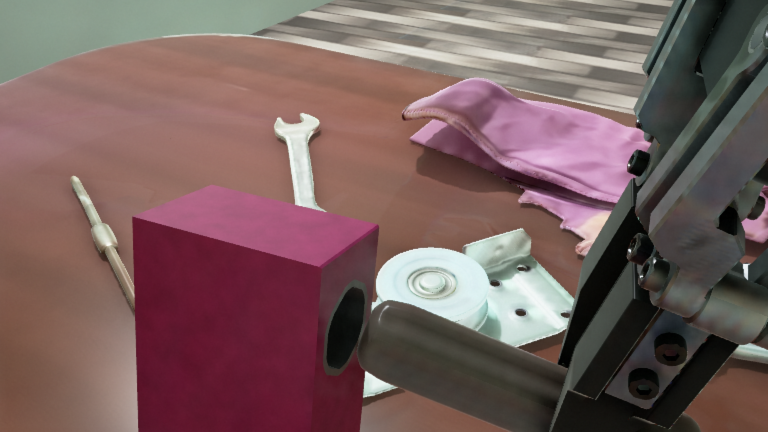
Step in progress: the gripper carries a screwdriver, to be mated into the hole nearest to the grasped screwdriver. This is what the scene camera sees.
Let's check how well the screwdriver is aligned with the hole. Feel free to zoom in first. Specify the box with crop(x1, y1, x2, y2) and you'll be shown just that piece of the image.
crop(200, 92, 540, 432)
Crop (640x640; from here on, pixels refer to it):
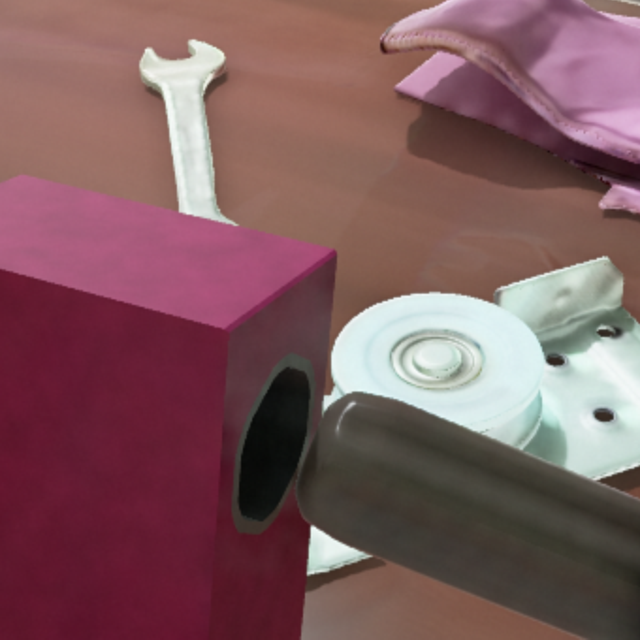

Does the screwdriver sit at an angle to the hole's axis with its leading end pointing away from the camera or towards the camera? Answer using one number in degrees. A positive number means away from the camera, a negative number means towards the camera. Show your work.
If it were straight, the screwdriver would be seen about 71° from end-on
It's seen about 89° from end-on
Its tail end leans 89 - 71 = 18° away from the camera, so its leading end points towards the camera
So: -18

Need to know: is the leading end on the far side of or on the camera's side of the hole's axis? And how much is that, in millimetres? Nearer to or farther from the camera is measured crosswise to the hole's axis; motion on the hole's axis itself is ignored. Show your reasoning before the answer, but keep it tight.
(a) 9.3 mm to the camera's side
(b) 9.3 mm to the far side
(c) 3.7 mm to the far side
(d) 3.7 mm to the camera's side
Leading end at (309, 446), hole at (275, 444)
Gap along the axis ≈ 6.1 mm
Pushed straight in, it lands at (268, 434)
Its miss has a component of 10.0 px towards the camera
Scale that way ≈ 2.67 px/mm
Offset = 10.0 / 2.67 = 3.7 mm
So: d

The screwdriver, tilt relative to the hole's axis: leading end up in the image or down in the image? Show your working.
Leading end at (309, 446)
30 mm back along its center line: (523, 533)
If it were straight, that would be at (529, 511)
The difference has a component of 22.7 px down in the image
At about 8.0 px/mm, that's 22.7 / 8.0 = 2.8 mm
Its tail end leans asin(2.8 / 30) = 5° that way, so its leading end points up in the image
So: Up

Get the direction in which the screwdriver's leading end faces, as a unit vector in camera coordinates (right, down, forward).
[-0.93, -0.37, 0.05]
